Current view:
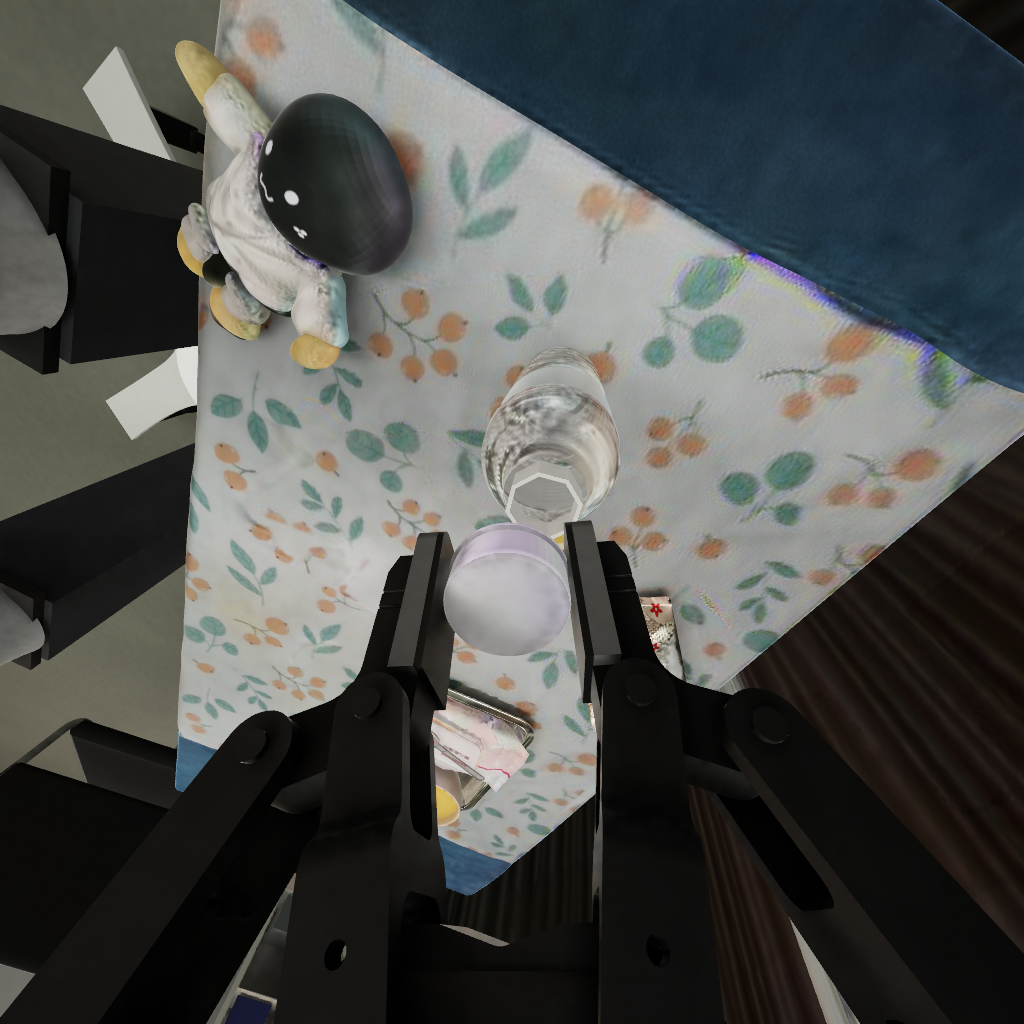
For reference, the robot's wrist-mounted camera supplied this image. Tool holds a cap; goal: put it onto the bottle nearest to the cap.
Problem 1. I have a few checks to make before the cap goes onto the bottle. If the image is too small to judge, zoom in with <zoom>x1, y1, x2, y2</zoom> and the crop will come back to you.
<zoom>430, 420, 650, 640</zoom>
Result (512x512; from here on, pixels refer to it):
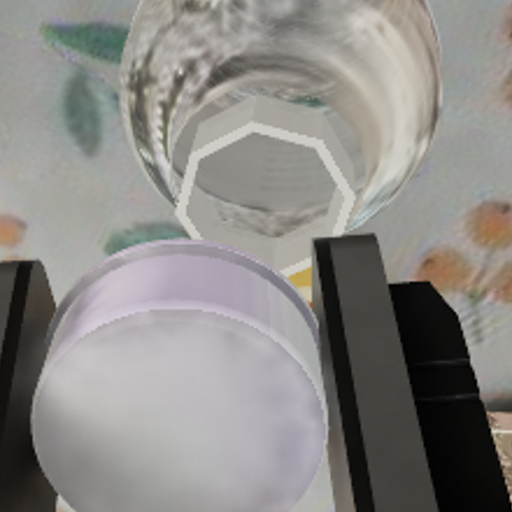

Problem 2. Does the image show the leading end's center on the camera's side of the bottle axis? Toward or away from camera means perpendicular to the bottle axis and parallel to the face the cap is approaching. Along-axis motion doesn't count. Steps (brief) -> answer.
Leading end at (184, 364), bottle at (263, 205)
Gap along the axis ≈ 35.2 mm
Pushed straight on, it lands at (216, 216)
Its miss has a component of 18.5 px away from the camera
Scale that way ≈ 6.12 px/mm
Offset = 18.5 / 6.12 = 3.0 mm
=> No

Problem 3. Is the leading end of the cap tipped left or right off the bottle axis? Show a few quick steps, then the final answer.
Leading end at (184, 364)
10 mm back along its center line: (181, 416)
If it were straight, that would be at (172, 422)
The difference has a component of 8.0 px right
At about 9.7 px/mm, that's 8.0 / 9.7 = 0.8 mm
Its tail end leans asin(0.8 / 10) = 5° that way, so its leading end points left
=> Left

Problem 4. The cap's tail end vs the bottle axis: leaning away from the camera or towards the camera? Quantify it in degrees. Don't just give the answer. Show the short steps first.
If it were straight, the cap would be seen about 38° from end-on
It's seen about 32° from end-on
Its tail end leans 38 - 32 = 6° towards the camera, so its leading end points away from the camera
=> 6° towards
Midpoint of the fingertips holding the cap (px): (183, 343)
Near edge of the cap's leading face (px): (203, 238)
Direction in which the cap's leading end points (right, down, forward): [0.03, -0.40, 0.92]
